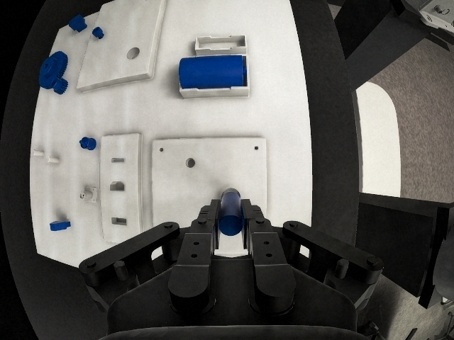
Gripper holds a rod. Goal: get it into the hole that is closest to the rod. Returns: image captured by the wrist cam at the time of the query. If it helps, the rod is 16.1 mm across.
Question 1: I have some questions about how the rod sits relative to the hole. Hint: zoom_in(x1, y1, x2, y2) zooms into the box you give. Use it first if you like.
zoom_in(180, 150, 280, 250)
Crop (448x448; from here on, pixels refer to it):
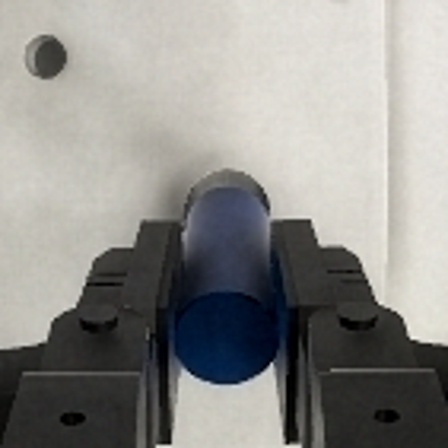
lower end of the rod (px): (227, 224)
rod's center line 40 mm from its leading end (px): (226, 313)
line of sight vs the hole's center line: 6°
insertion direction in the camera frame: [0.04, 0.03, 1.00]
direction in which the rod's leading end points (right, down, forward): [0.02, -0.21, 0.98]
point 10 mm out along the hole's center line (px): (226, 217)
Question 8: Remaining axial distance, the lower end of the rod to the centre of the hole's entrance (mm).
Can't tell exactly when looking along the axis: roughly 0 to 9 mm. A side view would settle it.
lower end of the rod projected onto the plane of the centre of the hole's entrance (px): (228, 220)
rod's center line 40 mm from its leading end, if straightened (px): (221, 254)
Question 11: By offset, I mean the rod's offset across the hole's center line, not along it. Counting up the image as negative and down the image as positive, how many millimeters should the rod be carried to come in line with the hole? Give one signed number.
-1.8 mm
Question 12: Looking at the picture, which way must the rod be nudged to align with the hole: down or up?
Up
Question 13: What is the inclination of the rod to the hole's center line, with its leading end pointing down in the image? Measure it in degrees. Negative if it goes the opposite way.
-14
